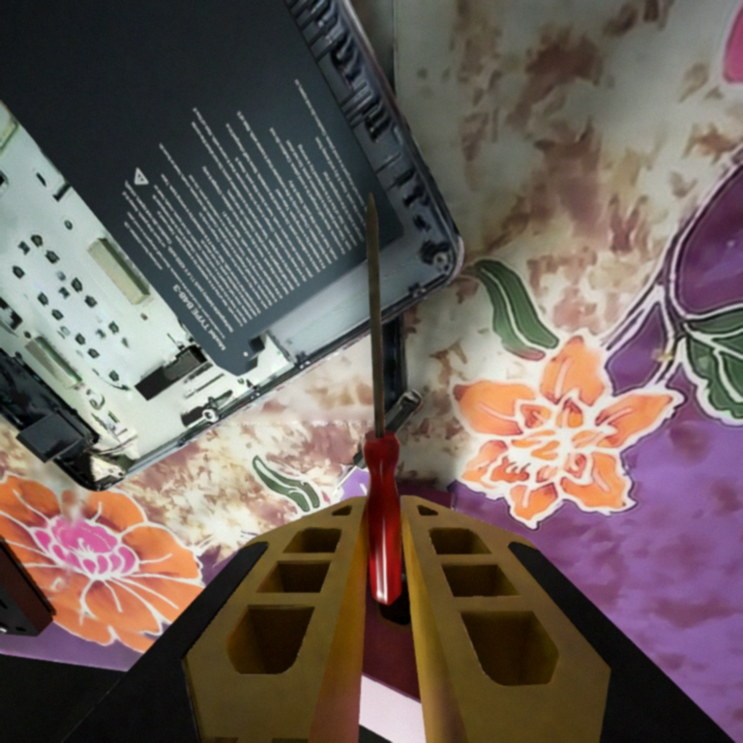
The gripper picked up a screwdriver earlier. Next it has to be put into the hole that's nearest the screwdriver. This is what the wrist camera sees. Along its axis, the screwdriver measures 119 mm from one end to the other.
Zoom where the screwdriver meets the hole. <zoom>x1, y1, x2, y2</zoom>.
<zoom>280, 490, 480, 690</zoom>
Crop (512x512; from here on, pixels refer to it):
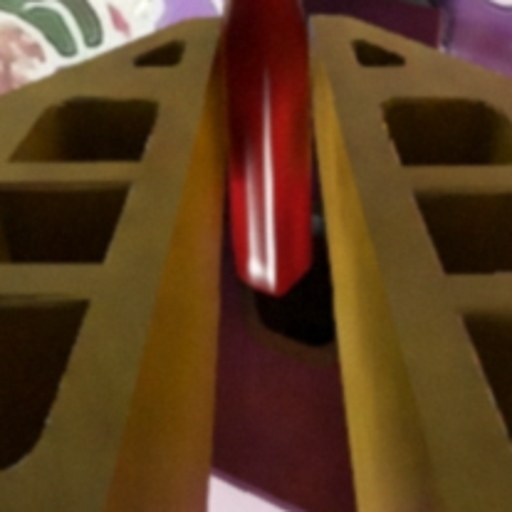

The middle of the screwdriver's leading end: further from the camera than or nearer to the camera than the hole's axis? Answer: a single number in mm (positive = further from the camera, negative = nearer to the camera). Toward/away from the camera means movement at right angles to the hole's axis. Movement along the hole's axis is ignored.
-3.1

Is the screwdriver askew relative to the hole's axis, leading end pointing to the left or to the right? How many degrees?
1° left

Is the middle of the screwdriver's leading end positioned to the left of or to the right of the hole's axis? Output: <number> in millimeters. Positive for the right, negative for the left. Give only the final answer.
-4.4

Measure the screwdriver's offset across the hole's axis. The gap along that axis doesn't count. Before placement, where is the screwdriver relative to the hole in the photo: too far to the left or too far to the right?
It's too far to the left.

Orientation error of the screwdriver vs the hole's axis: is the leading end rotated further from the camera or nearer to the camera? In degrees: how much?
6° nearer

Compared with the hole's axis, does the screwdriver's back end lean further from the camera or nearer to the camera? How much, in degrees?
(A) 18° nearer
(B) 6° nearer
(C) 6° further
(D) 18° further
C

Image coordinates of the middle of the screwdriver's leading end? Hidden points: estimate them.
(272, 266)

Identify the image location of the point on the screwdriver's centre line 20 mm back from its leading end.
(267, 141)

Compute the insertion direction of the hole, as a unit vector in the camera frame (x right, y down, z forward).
[0.07, 0.94, 0.33]

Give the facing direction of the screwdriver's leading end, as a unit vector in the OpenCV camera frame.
[0.04, 0.97, 0.24]

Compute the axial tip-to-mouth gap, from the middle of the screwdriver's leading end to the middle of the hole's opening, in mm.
7.0

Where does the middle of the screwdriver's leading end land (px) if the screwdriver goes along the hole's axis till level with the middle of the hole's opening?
(275, 300)

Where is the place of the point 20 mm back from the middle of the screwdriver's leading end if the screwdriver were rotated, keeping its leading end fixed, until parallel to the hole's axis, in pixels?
(264, 156)
